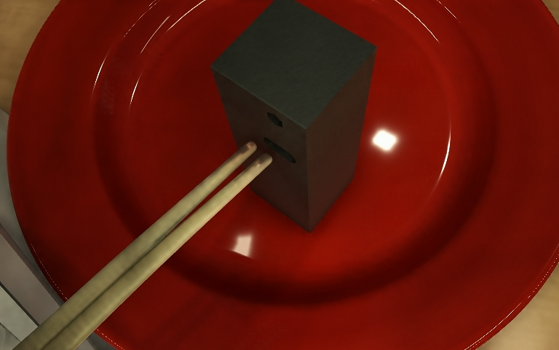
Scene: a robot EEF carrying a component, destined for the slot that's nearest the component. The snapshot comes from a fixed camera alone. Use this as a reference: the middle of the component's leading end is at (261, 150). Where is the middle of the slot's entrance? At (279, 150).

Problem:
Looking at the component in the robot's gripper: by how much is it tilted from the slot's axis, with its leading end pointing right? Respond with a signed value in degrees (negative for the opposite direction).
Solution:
5.9

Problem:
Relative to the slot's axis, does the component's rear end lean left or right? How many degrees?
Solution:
5.9° left

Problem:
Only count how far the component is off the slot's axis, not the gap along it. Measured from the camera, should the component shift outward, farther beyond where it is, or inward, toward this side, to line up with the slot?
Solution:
Inward

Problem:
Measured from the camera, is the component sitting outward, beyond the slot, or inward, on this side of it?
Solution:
Outward

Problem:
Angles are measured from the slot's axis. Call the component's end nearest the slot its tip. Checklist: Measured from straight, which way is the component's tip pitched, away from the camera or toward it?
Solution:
The tip is pitched 6.6° away from the camera.

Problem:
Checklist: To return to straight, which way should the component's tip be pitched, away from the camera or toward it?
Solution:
The tip should be pitched 6.6° toward the camera.

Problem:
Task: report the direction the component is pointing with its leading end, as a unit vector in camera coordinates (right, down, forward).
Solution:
[0.67, -0.64, 0.39]

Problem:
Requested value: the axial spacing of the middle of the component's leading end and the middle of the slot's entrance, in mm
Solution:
3.0

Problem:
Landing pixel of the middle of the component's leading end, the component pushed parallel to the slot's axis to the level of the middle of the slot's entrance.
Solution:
(267, 143)

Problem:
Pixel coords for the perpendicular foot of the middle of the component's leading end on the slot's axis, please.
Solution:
(273, 157)
